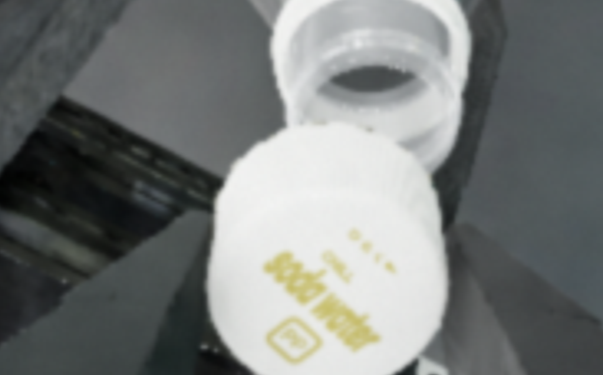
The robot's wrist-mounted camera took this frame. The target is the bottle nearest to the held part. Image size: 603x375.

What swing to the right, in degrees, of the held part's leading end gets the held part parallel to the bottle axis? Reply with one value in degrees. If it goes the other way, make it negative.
0.6
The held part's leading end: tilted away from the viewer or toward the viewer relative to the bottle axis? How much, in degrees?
Away, 9.3°
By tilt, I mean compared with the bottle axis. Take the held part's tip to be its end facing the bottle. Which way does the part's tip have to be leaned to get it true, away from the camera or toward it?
Toward
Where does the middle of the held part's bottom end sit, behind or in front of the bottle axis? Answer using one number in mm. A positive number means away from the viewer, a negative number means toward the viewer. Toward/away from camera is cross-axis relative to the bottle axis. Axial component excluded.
3.2
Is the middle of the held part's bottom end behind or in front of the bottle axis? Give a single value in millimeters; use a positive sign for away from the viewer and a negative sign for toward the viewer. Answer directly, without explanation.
3.2
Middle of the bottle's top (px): [375, 127]
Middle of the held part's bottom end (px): [328, 220]
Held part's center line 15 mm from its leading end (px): [328, 283]
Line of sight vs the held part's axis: 30.9°
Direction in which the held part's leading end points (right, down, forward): [-0.07, -0.38, 0.92]
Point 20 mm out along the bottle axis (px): [379, 216]
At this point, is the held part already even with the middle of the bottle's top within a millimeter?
No
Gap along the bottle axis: 16.8 mm
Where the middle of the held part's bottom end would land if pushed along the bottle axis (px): [328, 146]
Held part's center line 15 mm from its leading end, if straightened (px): [327, 298]
